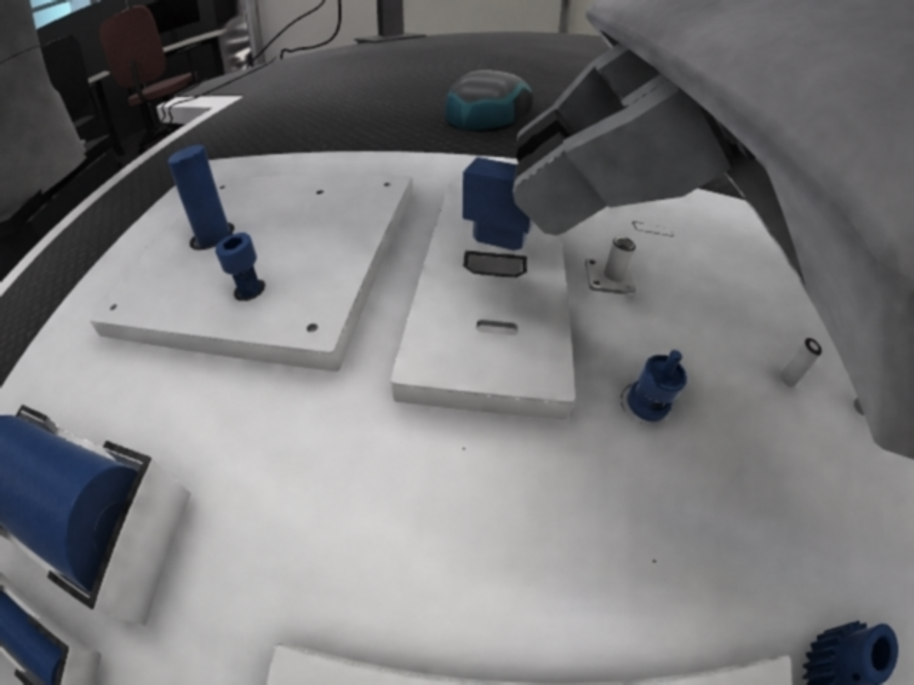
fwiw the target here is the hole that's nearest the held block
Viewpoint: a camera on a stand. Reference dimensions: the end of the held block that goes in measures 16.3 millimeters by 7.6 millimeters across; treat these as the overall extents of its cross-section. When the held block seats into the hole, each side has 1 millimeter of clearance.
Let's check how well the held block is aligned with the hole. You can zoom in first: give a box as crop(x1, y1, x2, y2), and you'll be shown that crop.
crop(430, 150, 590, 310)
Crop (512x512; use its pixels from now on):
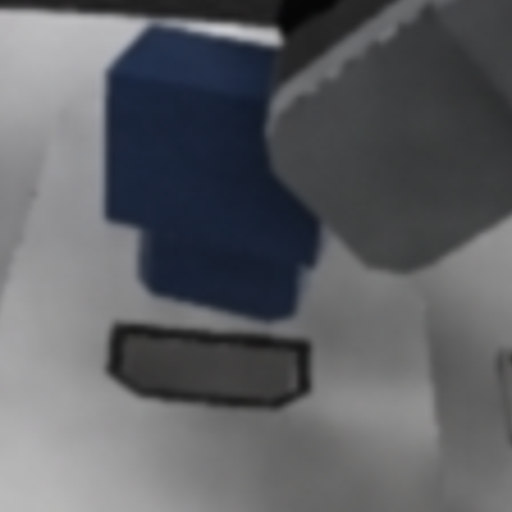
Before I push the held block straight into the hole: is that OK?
No. Roll the held block 15° counterclockwise, as seen from its upper end. Then slide it straight in.
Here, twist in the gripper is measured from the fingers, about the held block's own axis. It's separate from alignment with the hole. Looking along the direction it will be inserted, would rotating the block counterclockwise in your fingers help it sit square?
Yes
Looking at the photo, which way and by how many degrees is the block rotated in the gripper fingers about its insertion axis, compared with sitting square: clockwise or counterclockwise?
clockwise, 14°
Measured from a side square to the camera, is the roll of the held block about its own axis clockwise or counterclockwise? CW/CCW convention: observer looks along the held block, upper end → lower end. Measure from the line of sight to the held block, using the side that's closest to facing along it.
Clockwise
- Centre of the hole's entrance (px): (210, 366)
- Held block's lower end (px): (220, 288)
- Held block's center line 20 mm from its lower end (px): (233, 111)
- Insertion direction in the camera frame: [-0.02, 0.67, 0.74]
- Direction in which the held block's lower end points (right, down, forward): [0.00, 0.66, 0.75]
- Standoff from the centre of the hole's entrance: 9.7 mm
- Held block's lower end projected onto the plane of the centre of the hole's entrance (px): (213, 364)
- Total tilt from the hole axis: 1°
